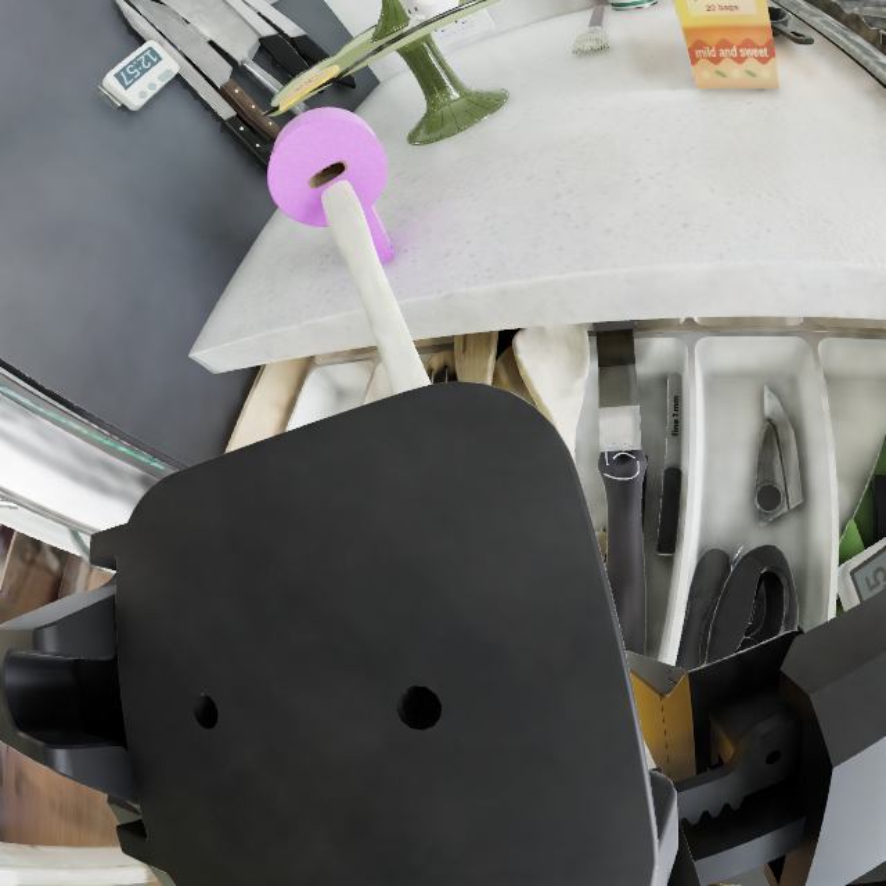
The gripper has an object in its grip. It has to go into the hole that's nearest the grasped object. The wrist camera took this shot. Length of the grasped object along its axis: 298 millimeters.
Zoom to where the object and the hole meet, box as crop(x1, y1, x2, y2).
crop(270, 130, 410, 270)
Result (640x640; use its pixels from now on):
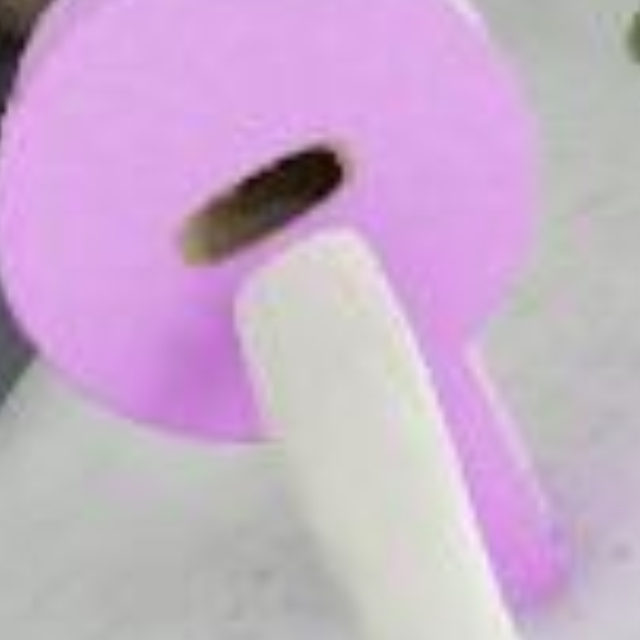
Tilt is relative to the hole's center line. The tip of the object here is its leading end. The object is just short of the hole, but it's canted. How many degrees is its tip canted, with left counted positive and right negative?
+5°
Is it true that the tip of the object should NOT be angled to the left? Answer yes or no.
yes
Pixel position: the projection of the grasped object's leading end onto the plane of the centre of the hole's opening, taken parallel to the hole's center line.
(287, 224)
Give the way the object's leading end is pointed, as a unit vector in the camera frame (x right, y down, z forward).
[-0.34, -0.87, 0.35]
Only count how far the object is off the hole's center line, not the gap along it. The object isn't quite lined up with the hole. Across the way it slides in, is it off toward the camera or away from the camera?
away
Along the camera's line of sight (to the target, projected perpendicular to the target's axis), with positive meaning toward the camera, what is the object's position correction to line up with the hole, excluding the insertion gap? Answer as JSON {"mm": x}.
{"mm": 3.6}
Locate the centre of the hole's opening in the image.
(264, 203)
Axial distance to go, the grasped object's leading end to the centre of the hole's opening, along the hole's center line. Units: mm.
Unclear from this far: probably 0 to 25 mm. A closer look would settle it.
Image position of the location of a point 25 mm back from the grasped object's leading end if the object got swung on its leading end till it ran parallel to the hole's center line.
(305, 325)
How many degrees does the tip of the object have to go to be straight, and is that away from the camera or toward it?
14°, away from the camera
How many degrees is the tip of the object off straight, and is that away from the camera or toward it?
14°, toward the camera
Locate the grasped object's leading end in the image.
(293, 259)
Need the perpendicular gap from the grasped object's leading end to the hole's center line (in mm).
4.4 mm
